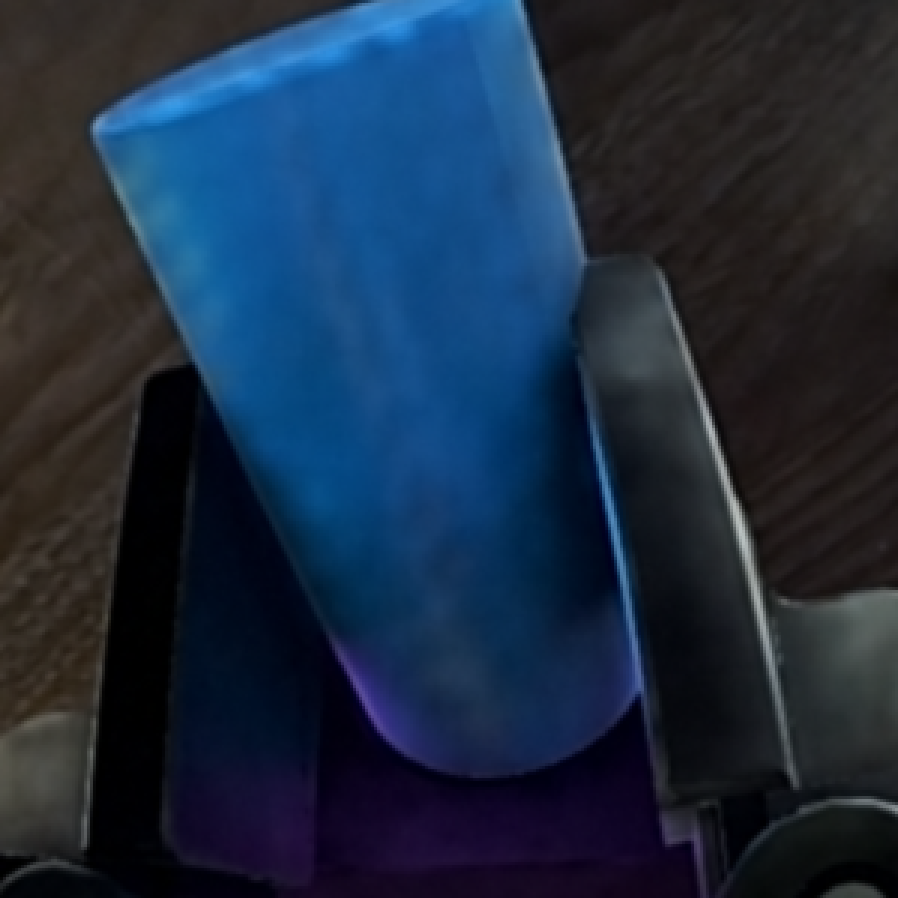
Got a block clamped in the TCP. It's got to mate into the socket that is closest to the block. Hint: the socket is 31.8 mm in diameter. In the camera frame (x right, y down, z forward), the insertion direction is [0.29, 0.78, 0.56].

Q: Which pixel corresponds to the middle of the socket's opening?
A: [496, 653]

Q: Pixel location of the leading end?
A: [505, 656]

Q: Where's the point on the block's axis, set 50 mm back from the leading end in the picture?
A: [343, 171]

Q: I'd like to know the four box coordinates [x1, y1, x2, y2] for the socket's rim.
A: [351, 544, 649, 786]

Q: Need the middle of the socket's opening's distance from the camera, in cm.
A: 9.0 cm

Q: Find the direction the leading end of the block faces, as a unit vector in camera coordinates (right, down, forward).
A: [0.30, 0.80, 0.52]

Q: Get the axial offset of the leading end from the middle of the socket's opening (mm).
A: 2 mm

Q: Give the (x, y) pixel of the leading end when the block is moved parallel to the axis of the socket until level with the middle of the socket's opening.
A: [510, 670]

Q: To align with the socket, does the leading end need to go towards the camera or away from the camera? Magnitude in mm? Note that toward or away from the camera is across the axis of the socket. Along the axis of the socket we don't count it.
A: Away, 3 mm

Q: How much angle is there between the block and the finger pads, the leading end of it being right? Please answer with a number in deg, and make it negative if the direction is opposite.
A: 0

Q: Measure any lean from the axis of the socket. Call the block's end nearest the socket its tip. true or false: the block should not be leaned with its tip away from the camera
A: false

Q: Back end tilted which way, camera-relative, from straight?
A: Away from the camera.

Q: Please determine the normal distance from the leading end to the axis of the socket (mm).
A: 3 mm
